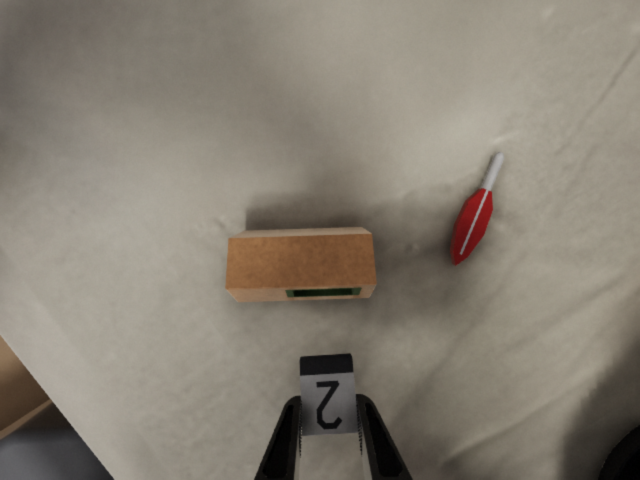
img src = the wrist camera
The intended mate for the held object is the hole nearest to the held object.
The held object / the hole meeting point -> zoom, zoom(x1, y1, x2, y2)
zoom(230, 250, 460, 480)
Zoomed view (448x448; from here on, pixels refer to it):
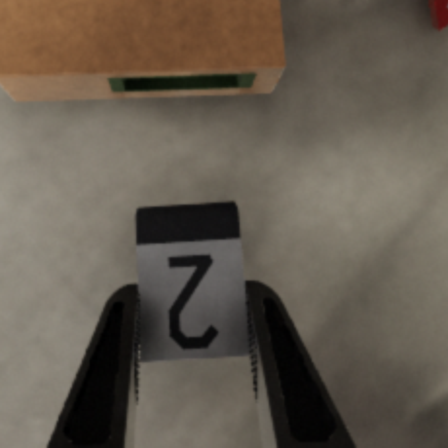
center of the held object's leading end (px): x=186, y=205
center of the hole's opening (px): x=182, y=83
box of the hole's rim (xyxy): [121, 74, 242, 90]
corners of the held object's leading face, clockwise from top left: x=135, y=207, x=236, y=200, x=235, y=203, x=137, y=209
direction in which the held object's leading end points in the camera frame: [-0.06, -0.92, 0.38]
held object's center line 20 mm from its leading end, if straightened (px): x=189, y=289
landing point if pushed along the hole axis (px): x=182, y=89
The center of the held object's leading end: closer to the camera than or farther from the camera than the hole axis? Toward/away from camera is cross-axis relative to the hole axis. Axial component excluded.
farther
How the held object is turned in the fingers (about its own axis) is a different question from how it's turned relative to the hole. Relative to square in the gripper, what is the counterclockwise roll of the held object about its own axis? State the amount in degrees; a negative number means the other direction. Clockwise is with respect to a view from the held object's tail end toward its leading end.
1
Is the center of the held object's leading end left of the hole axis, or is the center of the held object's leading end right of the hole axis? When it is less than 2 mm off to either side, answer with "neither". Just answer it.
neither
